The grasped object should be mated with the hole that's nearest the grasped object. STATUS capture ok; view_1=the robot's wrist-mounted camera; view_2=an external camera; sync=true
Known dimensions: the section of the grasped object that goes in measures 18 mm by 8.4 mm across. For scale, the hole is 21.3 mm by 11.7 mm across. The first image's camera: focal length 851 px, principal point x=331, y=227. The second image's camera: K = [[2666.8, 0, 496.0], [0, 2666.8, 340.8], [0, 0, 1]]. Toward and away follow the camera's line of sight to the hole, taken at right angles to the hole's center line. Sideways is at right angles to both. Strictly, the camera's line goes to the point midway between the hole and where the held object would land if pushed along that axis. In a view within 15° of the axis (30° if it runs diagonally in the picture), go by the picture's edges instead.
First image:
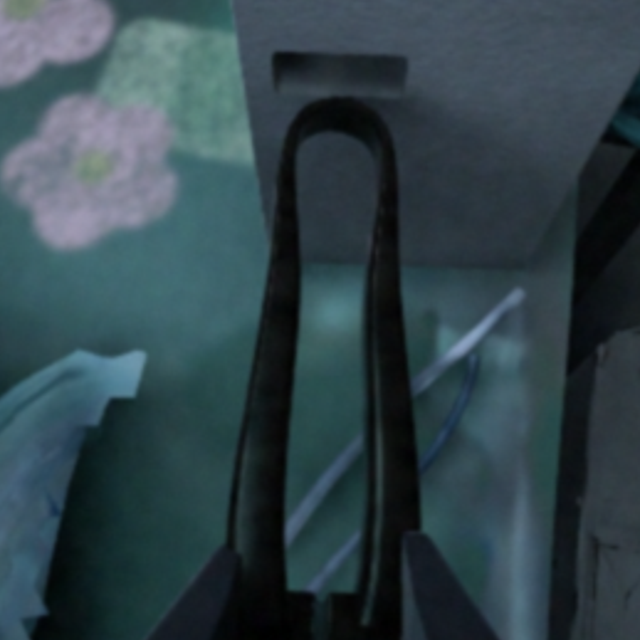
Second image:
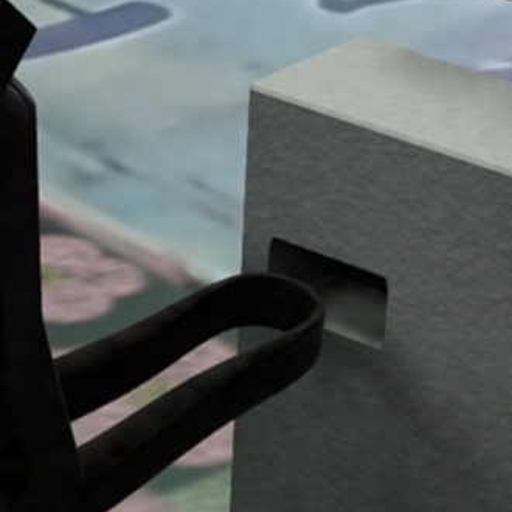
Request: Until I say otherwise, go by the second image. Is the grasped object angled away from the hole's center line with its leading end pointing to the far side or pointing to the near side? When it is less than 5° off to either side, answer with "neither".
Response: neither
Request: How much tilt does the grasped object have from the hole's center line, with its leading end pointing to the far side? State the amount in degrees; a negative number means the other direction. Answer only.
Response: 0
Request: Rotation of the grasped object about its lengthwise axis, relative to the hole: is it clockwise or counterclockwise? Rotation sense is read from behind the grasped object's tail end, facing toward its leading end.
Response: clockwise
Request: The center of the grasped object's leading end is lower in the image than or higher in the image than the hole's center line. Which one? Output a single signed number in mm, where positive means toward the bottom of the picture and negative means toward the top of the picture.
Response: 0
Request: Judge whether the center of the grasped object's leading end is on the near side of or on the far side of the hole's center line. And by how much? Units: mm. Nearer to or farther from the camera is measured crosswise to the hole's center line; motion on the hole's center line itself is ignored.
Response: 0 mm
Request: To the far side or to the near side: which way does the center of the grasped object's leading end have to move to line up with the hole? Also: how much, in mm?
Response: 0 mm
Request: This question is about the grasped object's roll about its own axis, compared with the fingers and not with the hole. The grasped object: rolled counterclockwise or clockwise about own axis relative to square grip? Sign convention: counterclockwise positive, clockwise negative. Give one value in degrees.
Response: -7
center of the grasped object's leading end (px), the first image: x=338, y=109
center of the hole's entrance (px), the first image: x=339, y=75
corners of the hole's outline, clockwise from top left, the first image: x=270, y=51, x=409, y=56, x=403, y=98, x=274, y=93
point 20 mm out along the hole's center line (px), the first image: x=335, y=187
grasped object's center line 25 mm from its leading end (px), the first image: x=333, y=258
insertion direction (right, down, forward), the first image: [0.03, -0.91, 0.41]
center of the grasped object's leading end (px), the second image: x=300, y=306
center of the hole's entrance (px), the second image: x=326, y=292
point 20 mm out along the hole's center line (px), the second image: x=242, y=339
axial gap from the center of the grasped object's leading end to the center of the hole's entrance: 6 mm
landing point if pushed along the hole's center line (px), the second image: x=326, y=291
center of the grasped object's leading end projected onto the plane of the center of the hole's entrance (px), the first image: x=339, y=74
